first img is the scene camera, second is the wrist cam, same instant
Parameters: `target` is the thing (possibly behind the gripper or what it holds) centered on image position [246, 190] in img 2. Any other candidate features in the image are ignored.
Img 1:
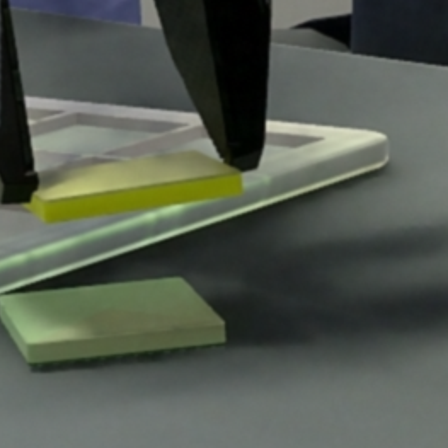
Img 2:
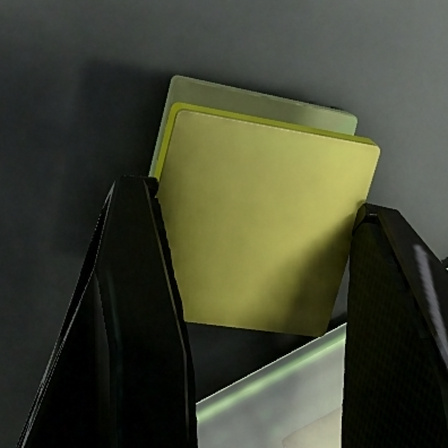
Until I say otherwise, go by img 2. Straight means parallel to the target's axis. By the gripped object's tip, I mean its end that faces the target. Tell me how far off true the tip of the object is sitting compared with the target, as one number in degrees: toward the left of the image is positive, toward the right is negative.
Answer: 2°
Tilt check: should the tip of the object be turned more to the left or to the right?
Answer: right
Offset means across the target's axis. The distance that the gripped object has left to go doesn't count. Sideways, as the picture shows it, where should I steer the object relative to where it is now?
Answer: Further right
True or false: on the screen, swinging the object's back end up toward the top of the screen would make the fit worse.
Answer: False
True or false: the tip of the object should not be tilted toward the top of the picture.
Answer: True
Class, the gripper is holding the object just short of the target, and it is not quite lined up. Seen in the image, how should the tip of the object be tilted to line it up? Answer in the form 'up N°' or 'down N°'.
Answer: down 5°
